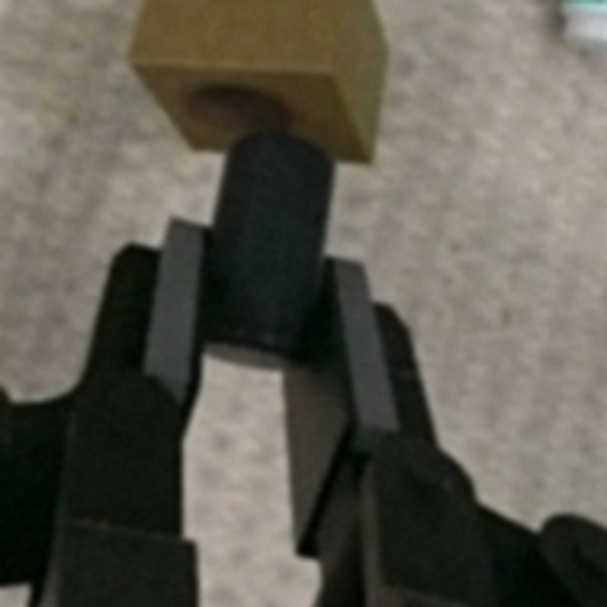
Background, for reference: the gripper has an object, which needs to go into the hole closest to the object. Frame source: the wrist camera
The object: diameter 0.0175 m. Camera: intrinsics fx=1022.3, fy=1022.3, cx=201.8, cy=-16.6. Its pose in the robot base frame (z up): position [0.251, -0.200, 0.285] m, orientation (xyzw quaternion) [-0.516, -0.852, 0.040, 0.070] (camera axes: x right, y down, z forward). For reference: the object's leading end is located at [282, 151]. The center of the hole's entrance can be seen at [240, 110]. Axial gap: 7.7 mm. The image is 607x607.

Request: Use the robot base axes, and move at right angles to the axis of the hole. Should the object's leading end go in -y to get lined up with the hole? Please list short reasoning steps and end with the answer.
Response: Move right ≈ -8.0 mm, along [-0.26, 0.96, 0.13]
Move away from the camera ≈ 5.3 mm, along [0.32, 0.21, -0.92]
y: -8.0 × 0.96 + 5.3 × 0.21 = -6.6 mm
=> Yes
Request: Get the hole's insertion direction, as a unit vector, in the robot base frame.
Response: [-0.91, -0.20, -0.36]
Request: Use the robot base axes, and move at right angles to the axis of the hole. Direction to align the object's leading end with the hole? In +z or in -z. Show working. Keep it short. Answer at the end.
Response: Move right ≈ -8.0 mm, along [-0.26, 0.96, 0.13]
Move away from the camera ≈ 5.3 mm, along [0.32, 0.21, -0.92]
z: -8.0 × 0.13 + 5.3 × -0.92 = -5.9 mm
=> -z
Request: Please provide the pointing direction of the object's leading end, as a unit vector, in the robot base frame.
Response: [-0.91, -0.21, -0.35]
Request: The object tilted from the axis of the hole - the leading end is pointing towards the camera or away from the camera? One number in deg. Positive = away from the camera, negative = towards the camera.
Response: 0
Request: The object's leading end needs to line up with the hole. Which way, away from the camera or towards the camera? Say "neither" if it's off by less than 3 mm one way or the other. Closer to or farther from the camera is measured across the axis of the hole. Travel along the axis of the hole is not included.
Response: Away
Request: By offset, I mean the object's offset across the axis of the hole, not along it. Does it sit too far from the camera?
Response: No.
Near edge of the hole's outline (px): [243, 86]
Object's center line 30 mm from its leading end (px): [248, 346]
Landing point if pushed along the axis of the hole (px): [290, 107]
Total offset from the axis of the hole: 9.5 mm
